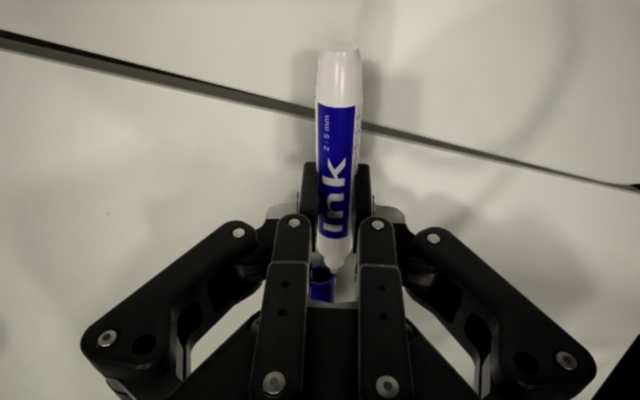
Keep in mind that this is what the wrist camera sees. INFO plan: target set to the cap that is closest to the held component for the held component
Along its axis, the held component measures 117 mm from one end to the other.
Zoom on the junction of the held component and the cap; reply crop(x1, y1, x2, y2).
crop(270, 160, 400, 290)
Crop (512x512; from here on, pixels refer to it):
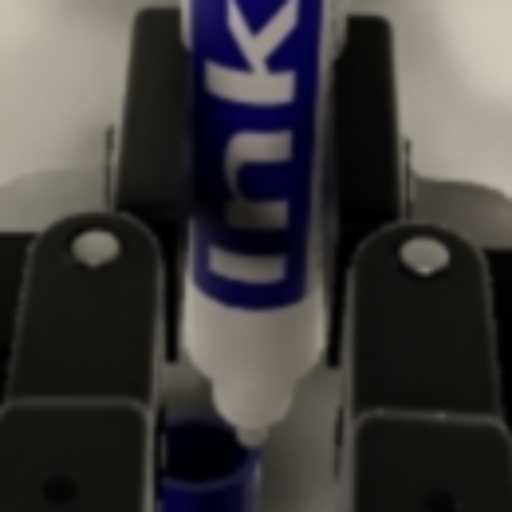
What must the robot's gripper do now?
Swing the held component's tail end 16° away from the viewer, pivoting on its leading end. Shift the held component 7.7 mm to the left and 6.6 mm away from the viewer. Then push it straight in.
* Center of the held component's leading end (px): (251, 435)
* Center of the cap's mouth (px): (195, 452)
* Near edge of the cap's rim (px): (193, 483)
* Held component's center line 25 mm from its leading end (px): (255, 304)
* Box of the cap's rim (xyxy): [143, 423, 247, 483]
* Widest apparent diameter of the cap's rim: 104 px
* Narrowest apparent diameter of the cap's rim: 60 px
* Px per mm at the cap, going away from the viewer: 4.0
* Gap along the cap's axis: 7.5 mm
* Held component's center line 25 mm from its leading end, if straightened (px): (256, 273)
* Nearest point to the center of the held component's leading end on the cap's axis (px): (196, 407)
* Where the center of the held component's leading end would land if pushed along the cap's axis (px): (249, 481)
